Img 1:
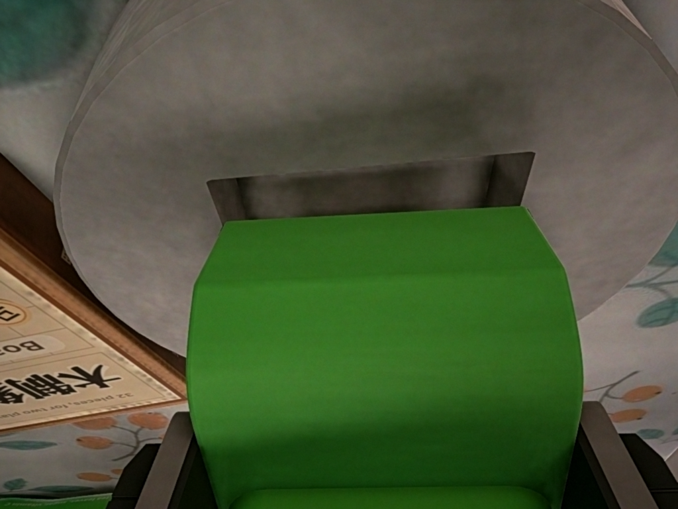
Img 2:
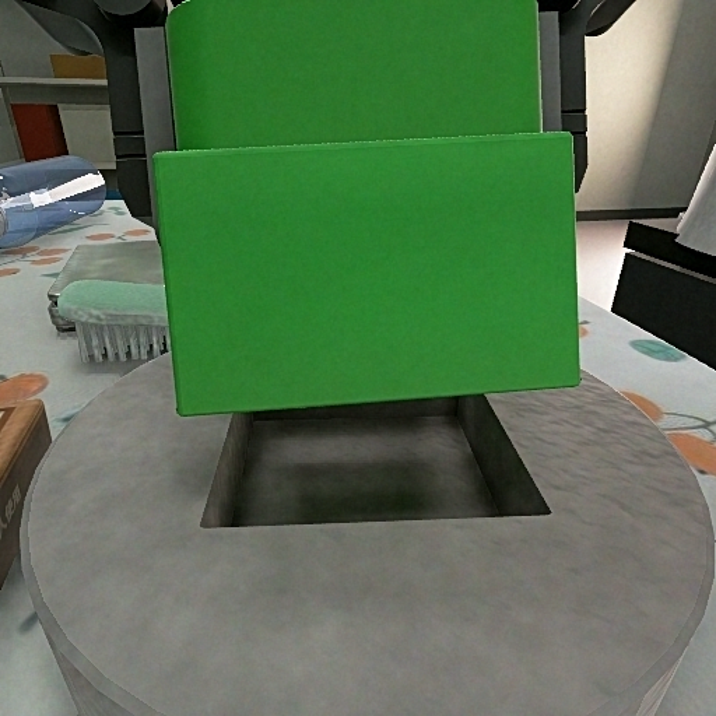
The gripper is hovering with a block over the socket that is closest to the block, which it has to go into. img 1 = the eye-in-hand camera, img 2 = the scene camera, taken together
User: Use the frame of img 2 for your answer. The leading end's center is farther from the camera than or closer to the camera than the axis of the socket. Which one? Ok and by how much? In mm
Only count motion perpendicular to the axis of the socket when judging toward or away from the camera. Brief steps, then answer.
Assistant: Img 2: leading end at (368, 377), socket at (365, 420)
Img 1: leading end at (378, 333), socket at (373, 265)
Let g be the gap along the axis, d the offset away from img 2's camera, and s the offset to the right in img 2
s ≈ 0.3 mm
In img 2 it looks 9.2 mm out along the axis: 0.83 g + 0.56 d = 9.2
In img 1 it looks 16.0 mm out along the axis: 0.8 g - 0.59 d + 0.08 s = 16.0
Solving: g = 15.3 mm, d = -6.3 mm
Answer: 6.3 mm closer

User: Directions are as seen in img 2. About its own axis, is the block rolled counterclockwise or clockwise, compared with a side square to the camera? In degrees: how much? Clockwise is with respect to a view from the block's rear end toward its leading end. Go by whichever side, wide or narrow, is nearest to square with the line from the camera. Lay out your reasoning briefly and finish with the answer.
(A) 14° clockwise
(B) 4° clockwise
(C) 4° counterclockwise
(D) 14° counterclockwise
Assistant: Across its leading end, its midline runs from (222, 388) to (510, 367)
Square to the camera, that would run from (224, 386) to (513, 367)
So it's rolled about 4° counterclockwise
Answer: C

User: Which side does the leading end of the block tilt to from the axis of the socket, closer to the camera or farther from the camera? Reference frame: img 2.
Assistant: Closer

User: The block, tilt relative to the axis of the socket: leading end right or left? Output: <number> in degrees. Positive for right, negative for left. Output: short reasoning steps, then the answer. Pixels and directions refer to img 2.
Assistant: Leading end at (368, 377)
50 mm back along its center line: (352, 137)
If it were straight, that would be at (374, 118)
The difference has a component of 24.0 px left
At about 5.32 px/mm, that's 24.0 / 5.32 = 4.5 mm
Its rear end leans asin(4.5 / 50) = 5° that way, so its leading end points right
Answer: 5

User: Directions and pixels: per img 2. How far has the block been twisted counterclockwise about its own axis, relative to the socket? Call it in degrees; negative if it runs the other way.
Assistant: 0

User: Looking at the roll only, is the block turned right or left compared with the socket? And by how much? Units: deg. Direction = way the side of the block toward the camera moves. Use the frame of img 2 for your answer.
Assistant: 0°

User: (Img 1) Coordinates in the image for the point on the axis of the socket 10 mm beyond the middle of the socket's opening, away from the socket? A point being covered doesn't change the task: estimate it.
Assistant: (376, 300)

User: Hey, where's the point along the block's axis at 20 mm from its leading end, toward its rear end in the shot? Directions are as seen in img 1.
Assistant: (380, 396)

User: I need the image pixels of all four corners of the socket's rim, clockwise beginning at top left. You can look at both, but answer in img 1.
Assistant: (205, 180), (536, 151), (486, 323), (266, 340)

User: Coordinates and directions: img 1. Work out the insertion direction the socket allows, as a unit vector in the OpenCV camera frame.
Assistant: [-0.05, -0.79, 0.62]

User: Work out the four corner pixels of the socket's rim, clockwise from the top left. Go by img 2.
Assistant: (248, 361), (463, 357), (553, 515), (198, 528)

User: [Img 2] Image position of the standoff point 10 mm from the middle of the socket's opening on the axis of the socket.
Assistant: (366, 384)

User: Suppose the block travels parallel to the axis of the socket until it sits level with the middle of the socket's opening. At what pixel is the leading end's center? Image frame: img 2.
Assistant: (366, 435)

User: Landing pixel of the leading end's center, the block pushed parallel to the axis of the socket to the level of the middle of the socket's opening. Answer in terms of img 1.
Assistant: (372, 280)
